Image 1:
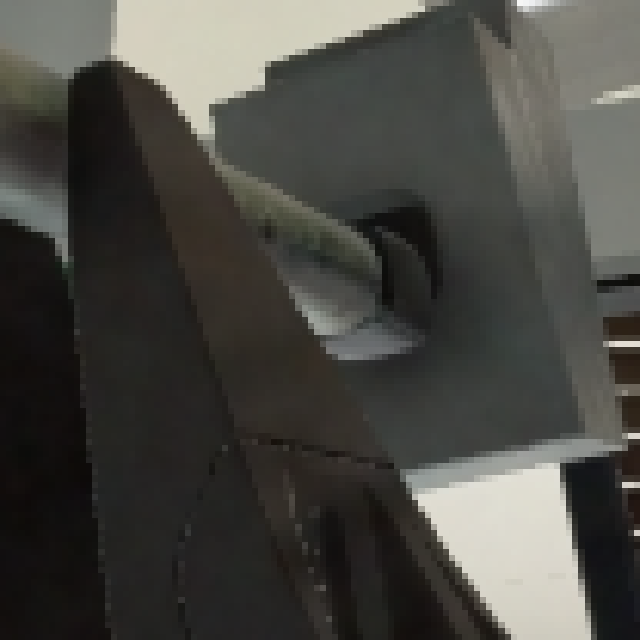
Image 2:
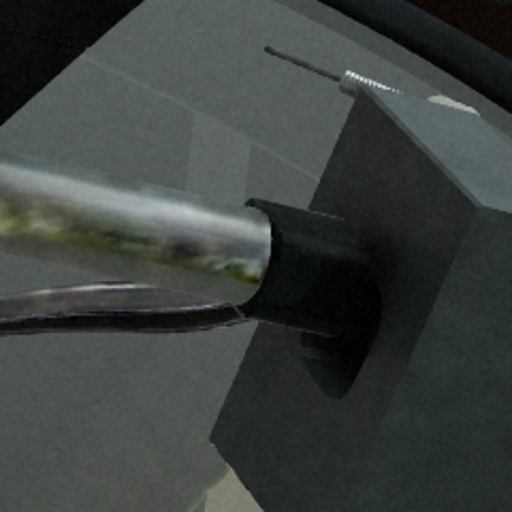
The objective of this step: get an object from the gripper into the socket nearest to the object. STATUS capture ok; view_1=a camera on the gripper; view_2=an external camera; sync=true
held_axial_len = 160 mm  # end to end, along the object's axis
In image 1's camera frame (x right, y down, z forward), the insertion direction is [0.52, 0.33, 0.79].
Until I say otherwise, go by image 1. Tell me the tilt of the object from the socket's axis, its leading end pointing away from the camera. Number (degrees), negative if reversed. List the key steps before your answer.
Leading end at (377, 301)
50 mm back along its center line: (177, 211)
If it were straight, that would be at (178, 221)
The difference has a component of 4.6 px further from the camera
At about 8.85 px/mm, that's 4.6 / 8.85 = 0.5 mm
Its tail end leans asin(0.5 / 50) = 1° that way, so its leading end points nearer to the camera
Answer: -1

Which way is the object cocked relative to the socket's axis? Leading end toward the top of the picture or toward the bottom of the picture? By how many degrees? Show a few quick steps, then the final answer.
Leading end at (377, 301)
50 mm back along its center line: (177, 211)
If it were straight, that would be at (178, 221)
The difference has a component of 9.0 px toward the top of the picture
At about 10.42 px/mm, that's 9.0 / 10.42 = 0.9 mm
Its tail end leans asin(0.9 / 50) = 1° that way, so its leading end points toward the bottom of the picture
Answer: 1° down

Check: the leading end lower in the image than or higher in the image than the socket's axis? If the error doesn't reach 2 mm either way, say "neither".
lower

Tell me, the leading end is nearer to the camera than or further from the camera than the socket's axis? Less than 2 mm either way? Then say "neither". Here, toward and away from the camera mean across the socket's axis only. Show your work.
Image 1: leading end at (377, 301), socket at (370, 257)
Image 2: leading end at (342, 278), socket at (340, 326)
Let g be the gap along the axis, d the offset away from image 1's camera, and s the offset downward in image 1
s ≈ 4.8 mm
In image 1 it looks -2.9 mm out along the axis: 0.42 g + 0.91 d - 0.03 s = -2.9
In image 2 it looks 1.2 mm out along the axis: 0.87 g - 0.27 d - 0.41 s = 1.2
Solving: g = 2.4 mm, d = -4.1 mm
Answer: nearer
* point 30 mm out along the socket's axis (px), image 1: (266, 208)
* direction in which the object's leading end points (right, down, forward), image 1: [0.52, 0.34, 0.78]
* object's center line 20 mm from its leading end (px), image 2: (209, 248)
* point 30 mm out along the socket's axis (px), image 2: (141, 278)
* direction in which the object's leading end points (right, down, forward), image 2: [0.87, 0.19, 0.46]
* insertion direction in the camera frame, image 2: [0.86, 0.21, 0.47]
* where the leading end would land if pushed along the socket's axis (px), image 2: (358, 282)
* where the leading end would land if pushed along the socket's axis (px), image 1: (384, 304)
